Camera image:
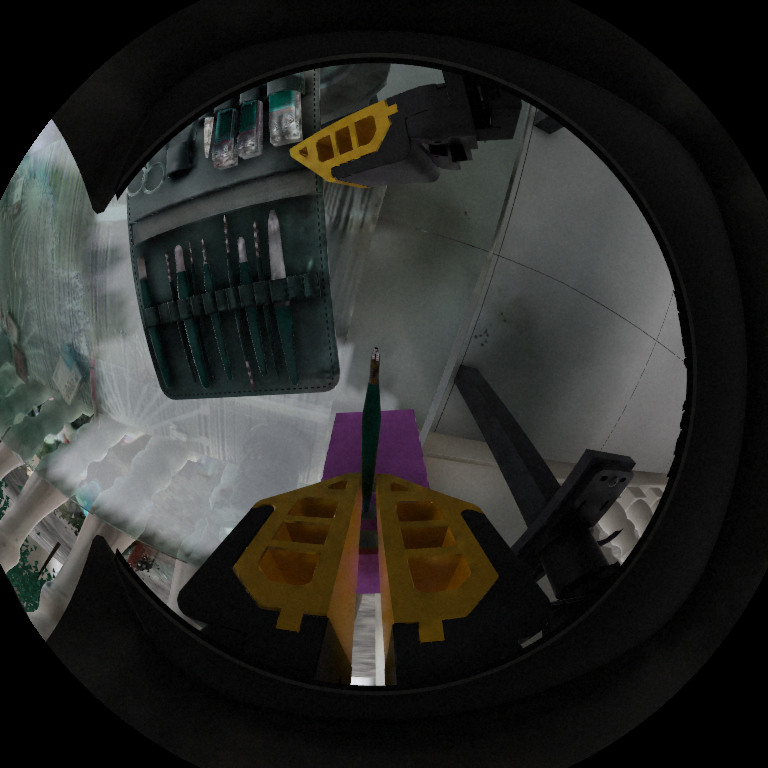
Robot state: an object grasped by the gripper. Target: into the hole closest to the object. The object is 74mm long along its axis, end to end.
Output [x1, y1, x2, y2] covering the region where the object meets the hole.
[310, 440, 420, 550]
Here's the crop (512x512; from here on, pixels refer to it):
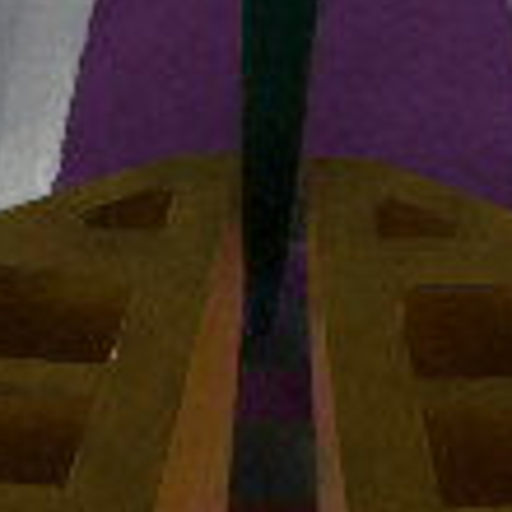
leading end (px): (260, 332)
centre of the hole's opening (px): (265, 331)
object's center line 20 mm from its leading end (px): (267, 213)
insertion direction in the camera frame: [0.05, 0.90, 0.43]
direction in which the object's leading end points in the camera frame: [-0.08, 0.78, 0.63]
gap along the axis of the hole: 2 mm
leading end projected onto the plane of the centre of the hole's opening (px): (262, 348)
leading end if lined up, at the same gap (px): (263, 316)
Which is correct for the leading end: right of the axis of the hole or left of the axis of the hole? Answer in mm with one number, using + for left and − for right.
0
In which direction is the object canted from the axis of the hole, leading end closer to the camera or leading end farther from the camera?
farther
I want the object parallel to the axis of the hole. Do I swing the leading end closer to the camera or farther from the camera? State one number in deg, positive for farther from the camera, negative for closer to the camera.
-14
